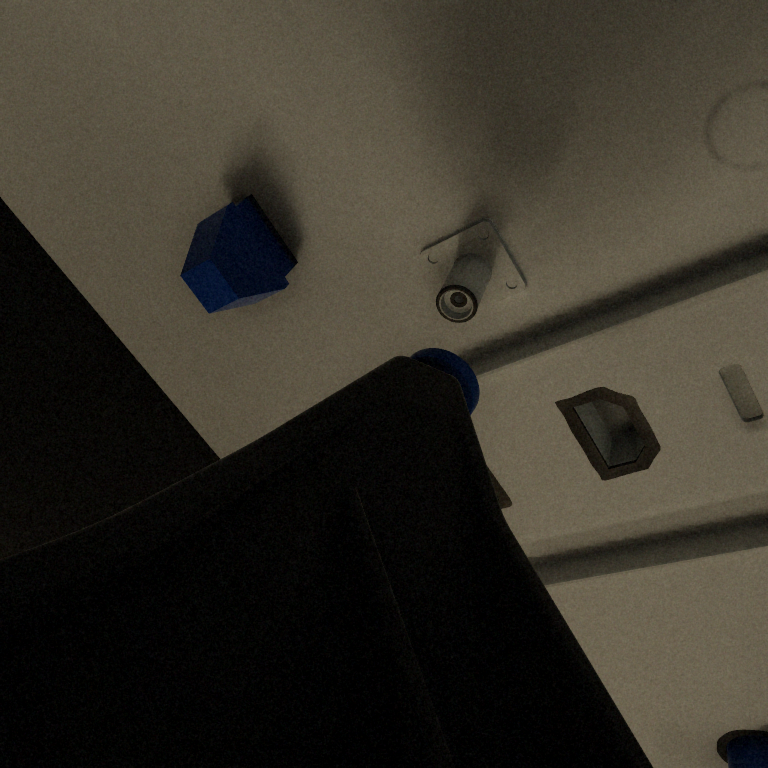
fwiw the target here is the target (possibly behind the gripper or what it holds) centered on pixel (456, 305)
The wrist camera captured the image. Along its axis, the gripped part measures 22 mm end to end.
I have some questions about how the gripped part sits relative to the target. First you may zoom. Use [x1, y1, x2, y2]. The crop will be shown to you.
[340, 270, 540, 470]
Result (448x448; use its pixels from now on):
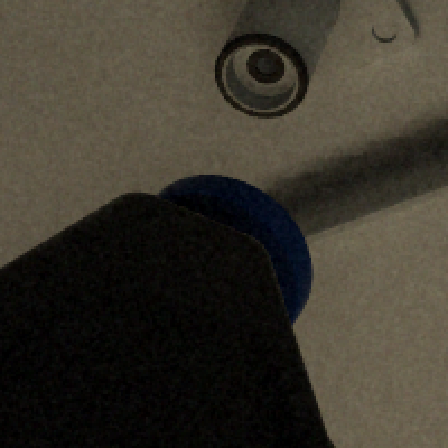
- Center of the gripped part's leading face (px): (225, 257)
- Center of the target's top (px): (260, 78)
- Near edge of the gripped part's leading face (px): (260, 184)
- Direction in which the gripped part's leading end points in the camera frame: [0.43, -0.45, 0.78]
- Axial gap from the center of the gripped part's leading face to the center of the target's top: 22 mm
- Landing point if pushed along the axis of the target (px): (285, 118)
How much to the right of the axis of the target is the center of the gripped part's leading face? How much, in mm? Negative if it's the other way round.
3
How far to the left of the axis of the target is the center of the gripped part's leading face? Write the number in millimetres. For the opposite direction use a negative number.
-3
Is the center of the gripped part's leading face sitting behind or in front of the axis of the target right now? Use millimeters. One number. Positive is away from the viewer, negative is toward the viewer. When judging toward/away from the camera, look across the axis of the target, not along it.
3
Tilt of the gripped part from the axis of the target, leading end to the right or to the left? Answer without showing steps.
Right
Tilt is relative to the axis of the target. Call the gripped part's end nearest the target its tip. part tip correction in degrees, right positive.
-9.6
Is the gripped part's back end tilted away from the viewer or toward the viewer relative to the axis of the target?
Toward
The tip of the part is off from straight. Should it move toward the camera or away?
toward
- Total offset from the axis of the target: 4 mm
